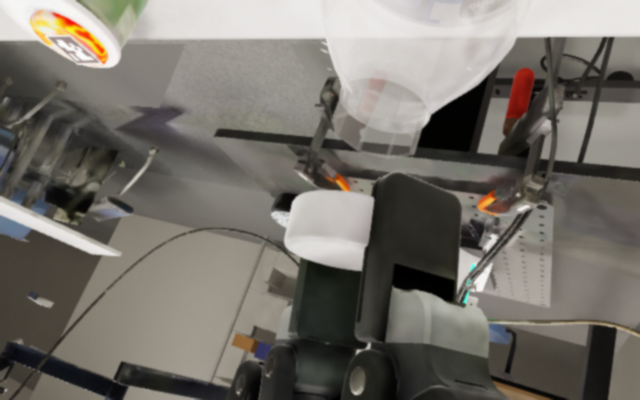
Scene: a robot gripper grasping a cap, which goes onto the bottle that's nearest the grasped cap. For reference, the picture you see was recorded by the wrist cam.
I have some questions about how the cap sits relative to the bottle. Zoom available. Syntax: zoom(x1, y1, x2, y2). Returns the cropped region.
zoom(280, 60, 490, 270)
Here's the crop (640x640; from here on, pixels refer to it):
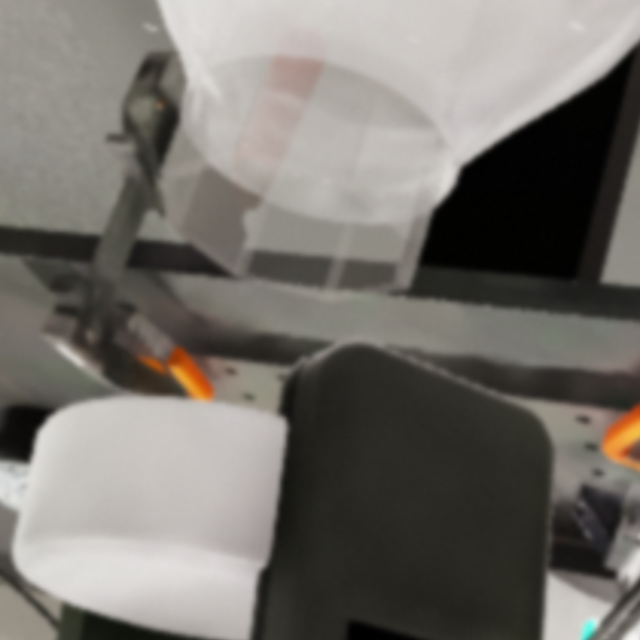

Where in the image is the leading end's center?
(212, 461)

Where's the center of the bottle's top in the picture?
(288, 231)

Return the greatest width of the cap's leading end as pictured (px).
357 px

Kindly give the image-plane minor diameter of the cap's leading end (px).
116 px

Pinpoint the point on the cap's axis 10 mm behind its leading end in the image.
(193, 576)

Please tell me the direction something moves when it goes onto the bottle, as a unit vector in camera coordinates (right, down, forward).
[0.32, -0.89, 0.32]

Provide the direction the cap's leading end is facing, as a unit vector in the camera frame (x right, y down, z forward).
[0.18, -0.92, 0.33]

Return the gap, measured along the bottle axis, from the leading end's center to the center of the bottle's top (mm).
21.1 mm

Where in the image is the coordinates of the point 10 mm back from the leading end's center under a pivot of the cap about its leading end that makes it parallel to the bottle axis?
(175, 571)

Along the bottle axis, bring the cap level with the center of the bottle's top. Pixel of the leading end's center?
(285, 245)

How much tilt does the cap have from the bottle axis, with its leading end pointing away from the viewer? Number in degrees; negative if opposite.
1

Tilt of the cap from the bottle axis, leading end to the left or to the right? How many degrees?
left, 8°

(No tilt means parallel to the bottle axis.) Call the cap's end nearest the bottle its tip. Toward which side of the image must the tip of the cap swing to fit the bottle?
Right

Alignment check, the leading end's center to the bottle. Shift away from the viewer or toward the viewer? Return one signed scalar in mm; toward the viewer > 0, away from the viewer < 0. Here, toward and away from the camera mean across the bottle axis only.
2.7

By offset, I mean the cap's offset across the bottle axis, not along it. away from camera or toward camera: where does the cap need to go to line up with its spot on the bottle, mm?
toward camera, 2.7 mm

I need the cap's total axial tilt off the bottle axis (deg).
8°
